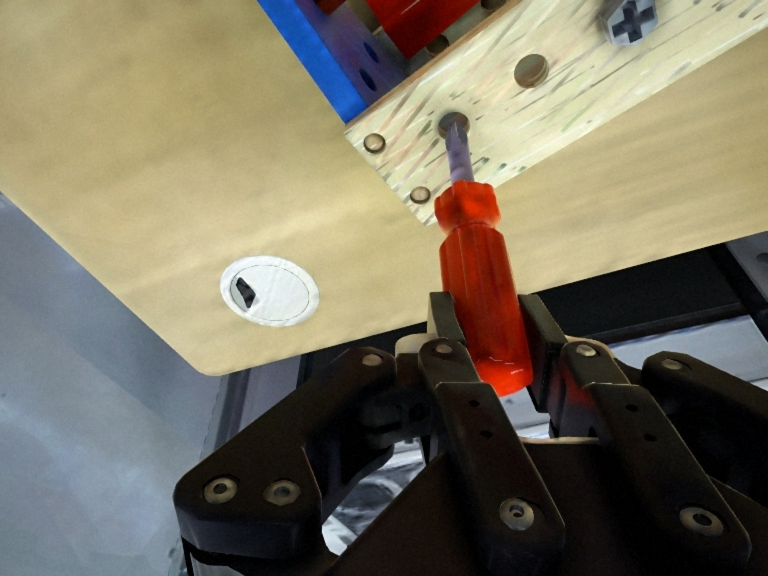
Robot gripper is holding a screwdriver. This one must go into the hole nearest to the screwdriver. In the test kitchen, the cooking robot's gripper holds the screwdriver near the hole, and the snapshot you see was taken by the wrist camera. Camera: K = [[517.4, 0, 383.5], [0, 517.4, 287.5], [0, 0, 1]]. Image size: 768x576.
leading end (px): (454, 125)
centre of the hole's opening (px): (454, 127)
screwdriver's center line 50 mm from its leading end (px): (464, 195)
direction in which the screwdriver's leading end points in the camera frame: [0.01, -0.76, 0.65]
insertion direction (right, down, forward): [0.02, -0.69, 0.72]

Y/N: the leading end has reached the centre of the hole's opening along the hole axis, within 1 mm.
no
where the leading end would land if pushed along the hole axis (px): (453, 120)
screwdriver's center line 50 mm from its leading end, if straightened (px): (465, 185)

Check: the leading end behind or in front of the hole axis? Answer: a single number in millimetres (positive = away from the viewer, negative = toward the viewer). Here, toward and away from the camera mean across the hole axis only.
-3

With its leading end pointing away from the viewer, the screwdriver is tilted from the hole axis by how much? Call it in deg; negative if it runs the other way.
-6

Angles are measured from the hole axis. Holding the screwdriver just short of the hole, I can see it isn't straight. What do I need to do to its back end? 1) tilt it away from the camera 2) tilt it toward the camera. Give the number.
2
